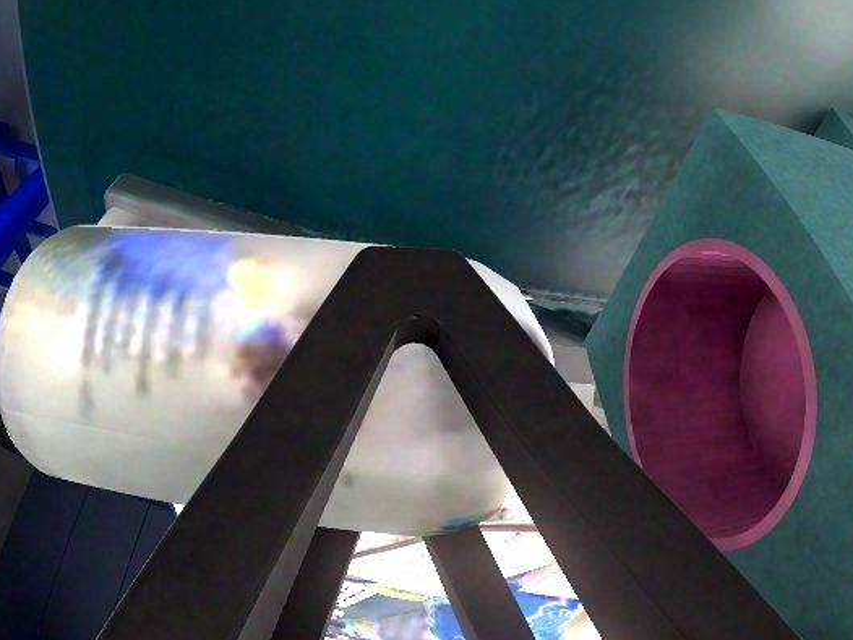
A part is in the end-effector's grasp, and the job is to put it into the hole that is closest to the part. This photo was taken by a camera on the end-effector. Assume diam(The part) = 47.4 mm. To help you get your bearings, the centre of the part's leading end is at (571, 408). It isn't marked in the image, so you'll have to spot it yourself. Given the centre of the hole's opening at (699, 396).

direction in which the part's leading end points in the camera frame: [0.99, 0.11, 0.09]
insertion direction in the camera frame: [0.98, -0.03, 0.20]
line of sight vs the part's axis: 71.6°
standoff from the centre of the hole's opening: 24 mm
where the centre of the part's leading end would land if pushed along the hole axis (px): (683, 399)
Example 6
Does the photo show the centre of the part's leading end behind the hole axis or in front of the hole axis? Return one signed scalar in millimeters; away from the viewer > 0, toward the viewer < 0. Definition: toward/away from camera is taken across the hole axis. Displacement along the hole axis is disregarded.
5
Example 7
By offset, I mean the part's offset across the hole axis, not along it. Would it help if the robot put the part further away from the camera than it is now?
No
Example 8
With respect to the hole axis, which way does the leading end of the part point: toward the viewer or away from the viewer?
toward
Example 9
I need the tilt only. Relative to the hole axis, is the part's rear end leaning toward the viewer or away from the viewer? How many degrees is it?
away, 5.7°
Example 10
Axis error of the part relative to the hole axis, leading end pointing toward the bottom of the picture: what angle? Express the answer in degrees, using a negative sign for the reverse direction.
8.7
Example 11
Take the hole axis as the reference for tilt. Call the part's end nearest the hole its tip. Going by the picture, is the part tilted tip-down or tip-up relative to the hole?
tip-down
